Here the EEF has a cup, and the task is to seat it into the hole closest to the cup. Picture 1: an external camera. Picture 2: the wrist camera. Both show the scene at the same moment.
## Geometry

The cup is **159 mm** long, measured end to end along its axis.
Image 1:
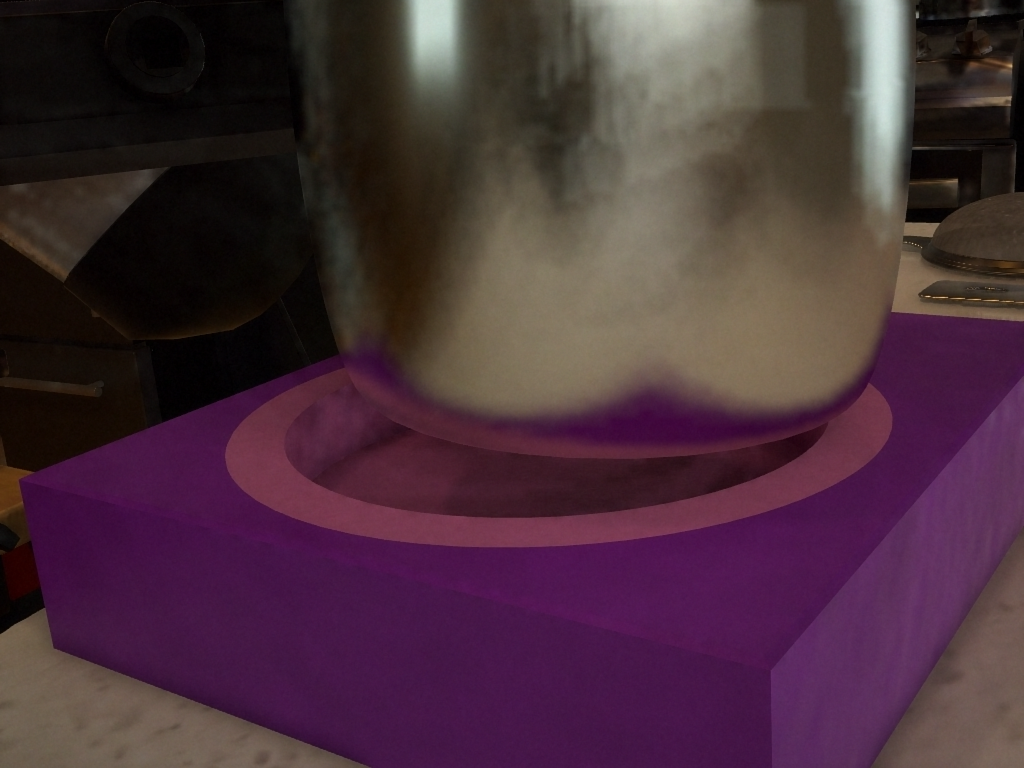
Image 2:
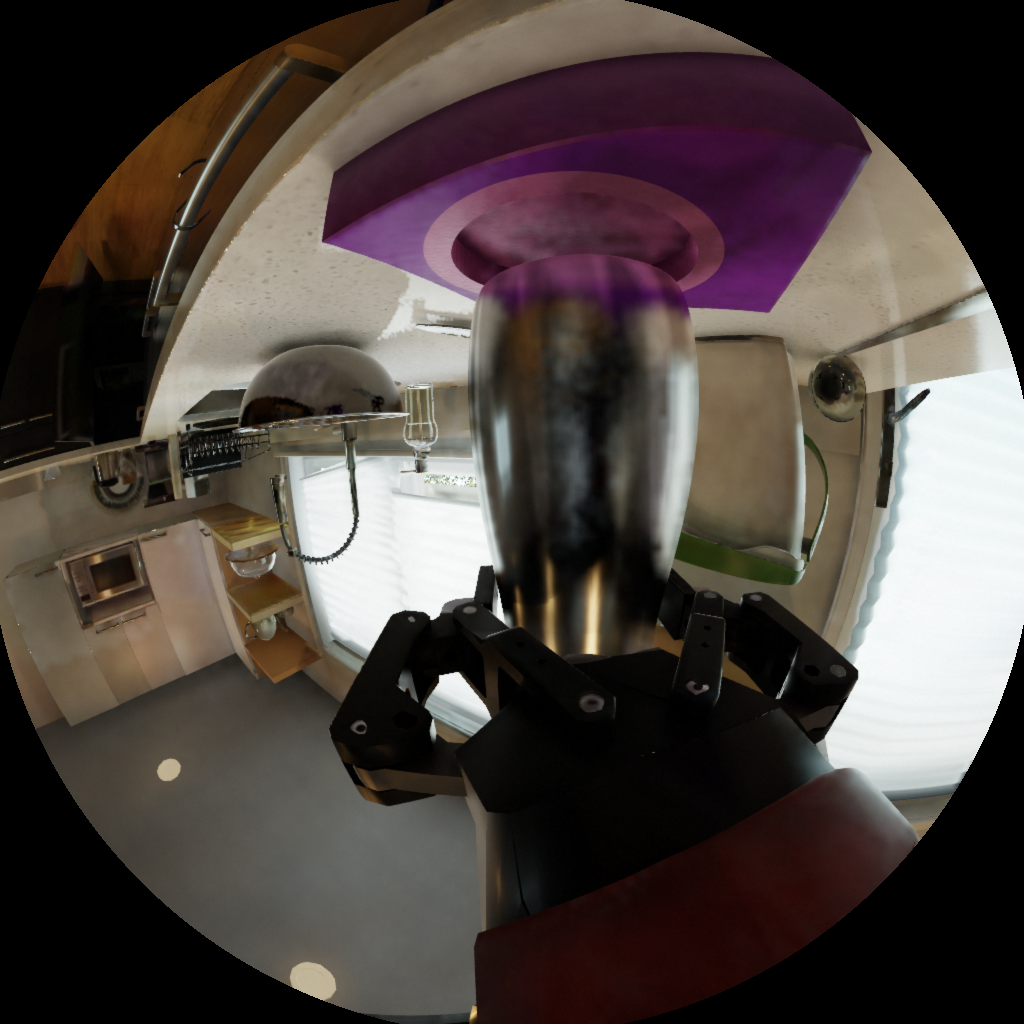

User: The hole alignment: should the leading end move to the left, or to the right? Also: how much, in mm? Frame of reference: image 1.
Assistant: Left, 8.8 mm
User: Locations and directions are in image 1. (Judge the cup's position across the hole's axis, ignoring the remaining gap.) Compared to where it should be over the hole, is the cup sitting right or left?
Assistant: right
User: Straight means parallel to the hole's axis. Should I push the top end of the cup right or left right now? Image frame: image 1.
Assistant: Left
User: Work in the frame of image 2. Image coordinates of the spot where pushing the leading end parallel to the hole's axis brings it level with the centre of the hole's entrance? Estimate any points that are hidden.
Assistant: [579, 273]
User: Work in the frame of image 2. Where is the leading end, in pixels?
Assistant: [580, 292]
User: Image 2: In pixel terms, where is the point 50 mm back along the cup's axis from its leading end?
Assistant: [587, 418]
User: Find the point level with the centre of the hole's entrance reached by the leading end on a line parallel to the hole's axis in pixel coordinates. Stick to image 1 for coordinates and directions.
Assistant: [608, 425]
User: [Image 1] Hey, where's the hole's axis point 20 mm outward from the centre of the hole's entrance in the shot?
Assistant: [544, 292]
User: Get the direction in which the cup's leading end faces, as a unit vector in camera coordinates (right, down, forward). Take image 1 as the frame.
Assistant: [0.03, 0.95, 0.30]
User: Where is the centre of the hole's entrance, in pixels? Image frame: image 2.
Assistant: [576, 260]
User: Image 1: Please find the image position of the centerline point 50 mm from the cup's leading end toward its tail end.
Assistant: [604, 40]
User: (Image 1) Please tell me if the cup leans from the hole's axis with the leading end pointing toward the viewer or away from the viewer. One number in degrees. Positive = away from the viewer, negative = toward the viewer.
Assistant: +0.2
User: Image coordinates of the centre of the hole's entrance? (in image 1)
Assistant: [552, 411]
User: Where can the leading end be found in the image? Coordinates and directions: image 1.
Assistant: [605, 376]
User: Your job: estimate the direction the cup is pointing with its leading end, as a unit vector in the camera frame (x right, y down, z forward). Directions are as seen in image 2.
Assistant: [-0.05, -0.96, -0.27]
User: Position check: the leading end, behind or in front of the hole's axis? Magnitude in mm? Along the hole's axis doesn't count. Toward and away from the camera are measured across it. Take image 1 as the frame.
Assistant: In front, 8.6 mm
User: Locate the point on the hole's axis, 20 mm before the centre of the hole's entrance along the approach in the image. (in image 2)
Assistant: [579, 310]
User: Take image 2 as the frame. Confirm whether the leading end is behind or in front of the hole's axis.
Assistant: Behind
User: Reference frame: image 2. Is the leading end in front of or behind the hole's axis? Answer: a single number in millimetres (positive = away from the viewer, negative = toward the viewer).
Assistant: +12.3
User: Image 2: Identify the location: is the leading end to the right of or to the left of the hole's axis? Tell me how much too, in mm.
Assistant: Right, 0.8 mm
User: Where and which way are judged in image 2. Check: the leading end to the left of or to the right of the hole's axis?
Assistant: Right
